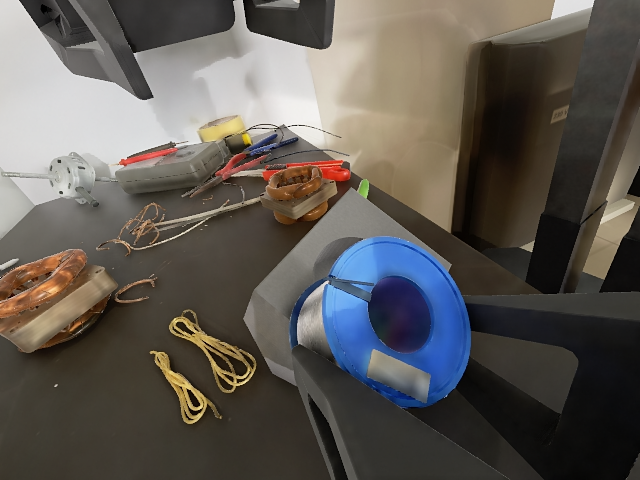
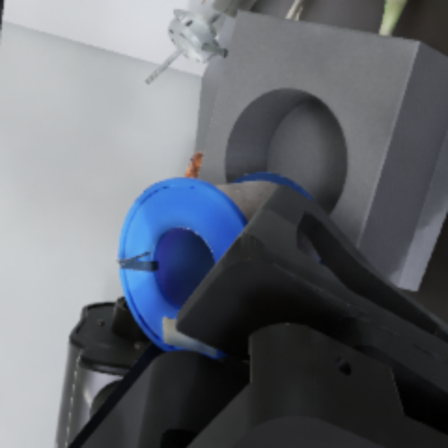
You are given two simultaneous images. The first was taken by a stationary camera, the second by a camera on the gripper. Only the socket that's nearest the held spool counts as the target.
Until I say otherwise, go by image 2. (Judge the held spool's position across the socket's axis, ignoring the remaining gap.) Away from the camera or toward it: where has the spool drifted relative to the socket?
Away from it
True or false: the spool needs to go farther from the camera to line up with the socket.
False
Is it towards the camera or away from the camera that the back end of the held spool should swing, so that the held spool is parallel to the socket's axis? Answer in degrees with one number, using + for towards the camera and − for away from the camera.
-3
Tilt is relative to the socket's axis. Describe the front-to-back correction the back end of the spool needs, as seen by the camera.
Leaning away from the camera
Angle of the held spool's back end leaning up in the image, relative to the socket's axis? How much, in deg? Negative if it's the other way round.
-5
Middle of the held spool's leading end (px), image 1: [344, 332]
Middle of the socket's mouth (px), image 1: [362, 282]
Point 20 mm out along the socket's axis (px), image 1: [383, 264]
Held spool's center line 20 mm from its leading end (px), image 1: [368, 324]
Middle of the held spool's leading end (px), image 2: [266, 243]
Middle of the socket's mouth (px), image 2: [281, 162]
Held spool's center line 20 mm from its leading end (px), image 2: [230, 255]
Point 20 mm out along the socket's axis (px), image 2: [243, 160]
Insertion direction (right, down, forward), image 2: [0.60, 0.02, 0.80]
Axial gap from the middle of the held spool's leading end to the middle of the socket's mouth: 2.9 mm
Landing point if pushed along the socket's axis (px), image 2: [271, 242]
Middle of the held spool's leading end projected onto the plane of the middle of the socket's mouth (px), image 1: [342, 334]
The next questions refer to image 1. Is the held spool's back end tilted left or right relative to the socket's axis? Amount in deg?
2° right
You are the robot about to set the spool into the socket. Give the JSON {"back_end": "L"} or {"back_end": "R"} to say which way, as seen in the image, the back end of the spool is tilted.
{"back_end": "R"}
